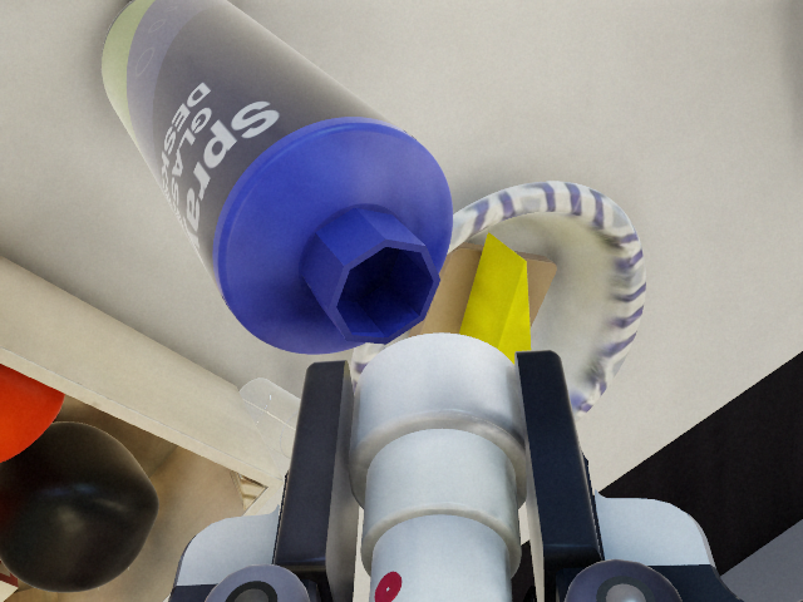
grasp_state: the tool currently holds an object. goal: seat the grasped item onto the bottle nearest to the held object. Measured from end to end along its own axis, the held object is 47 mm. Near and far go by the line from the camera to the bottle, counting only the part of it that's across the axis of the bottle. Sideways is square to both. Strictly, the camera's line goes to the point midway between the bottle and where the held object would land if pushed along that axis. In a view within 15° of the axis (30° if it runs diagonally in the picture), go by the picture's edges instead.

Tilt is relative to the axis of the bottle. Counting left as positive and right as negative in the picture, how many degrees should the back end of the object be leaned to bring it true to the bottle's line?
-24.8°
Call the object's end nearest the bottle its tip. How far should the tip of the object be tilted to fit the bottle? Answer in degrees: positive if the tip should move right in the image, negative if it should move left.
-24.8°
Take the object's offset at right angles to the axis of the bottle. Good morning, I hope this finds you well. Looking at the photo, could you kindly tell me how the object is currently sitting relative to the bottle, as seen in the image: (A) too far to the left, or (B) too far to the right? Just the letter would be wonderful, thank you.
A
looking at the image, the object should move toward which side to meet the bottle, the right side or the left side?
the right side
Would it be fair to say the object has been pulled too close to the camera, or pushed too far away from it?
pushed
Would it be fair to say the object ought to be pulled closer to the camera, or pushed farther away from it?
pulled
